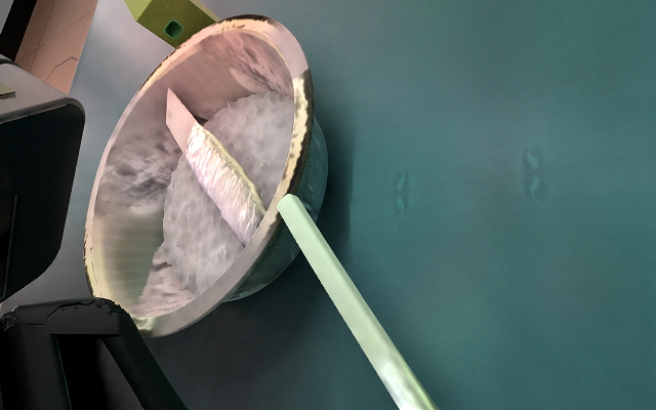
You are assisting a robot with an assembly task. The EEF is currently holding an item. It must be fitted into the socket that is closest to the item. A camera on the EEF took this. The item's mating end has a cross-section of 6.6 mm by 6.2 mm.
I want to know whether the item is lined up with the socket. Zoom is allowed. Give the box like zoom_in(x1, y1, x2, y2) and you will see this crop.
zoom_in(70, 0, 460, 390)
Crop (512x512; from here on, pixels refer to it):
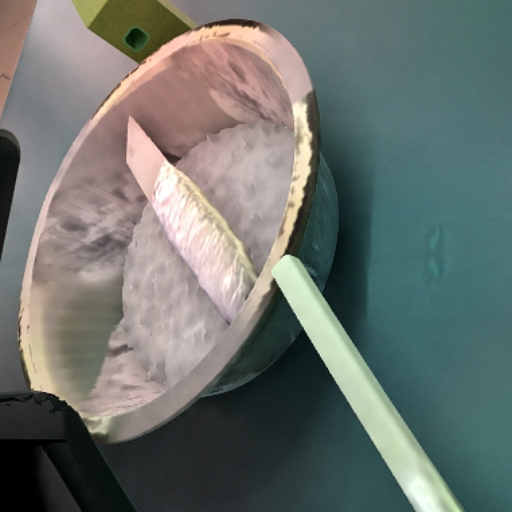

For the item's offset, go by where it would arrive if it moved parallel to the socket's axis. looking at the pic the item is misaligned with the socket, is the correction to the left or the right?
to the right

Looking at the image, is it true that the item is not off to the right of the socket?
Yes

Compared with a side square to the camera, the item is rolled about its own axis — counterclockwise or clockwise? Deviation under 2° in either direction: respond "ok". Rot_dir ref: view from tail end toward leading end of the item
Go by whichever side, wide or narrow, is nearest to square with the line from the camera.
Counterclockwise

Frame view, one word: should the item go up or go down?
down

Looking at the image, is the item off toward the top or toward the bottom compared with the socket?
It's off toward the top of the image.

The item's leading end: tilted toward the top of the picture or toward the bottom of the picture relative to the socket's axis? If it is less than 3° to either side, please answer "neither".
neither
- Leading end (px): (284, 265)
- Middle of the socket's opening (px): (136, 38)
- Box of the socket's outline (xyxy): [125, 28, 147, 49]
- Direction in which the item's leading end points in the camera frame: [-0.48, -0.64, 0.61]
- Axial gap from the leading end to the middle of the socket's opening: 143.3 mm
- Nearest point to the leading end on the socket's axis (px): (294, 278)
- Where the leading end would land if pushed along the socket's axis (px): (126, 25)
